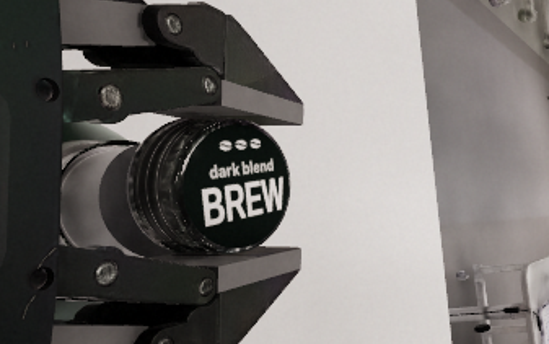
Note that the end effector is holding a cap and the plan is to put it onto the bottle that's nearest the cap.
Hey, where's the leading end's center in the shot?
(194, 185)
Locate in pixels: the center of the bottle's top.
(163, 200)
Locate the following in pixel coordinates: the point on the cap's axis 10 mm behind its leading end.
(220, 185)
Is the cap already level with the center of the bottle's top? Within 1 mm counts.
No
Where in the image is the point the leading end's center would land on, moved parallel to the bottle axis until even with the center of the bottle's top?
(170, 190)
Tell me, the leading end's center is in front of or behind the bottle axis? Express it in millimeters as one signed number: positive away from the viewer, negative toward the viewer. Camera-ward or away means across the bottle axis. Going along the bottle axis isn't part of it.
2.5
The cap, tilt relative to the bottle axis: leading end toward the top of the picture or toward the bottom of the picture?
Up
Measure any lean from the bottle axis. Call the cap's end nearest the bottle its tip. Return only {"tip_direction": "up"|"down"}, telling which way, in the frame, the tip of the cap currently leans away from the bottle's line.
{"tip_direction": "up"}
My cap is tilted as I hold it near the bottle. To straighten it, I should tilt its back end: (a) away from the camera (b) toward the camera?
a
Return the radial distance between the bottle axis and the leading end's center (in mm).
3.6
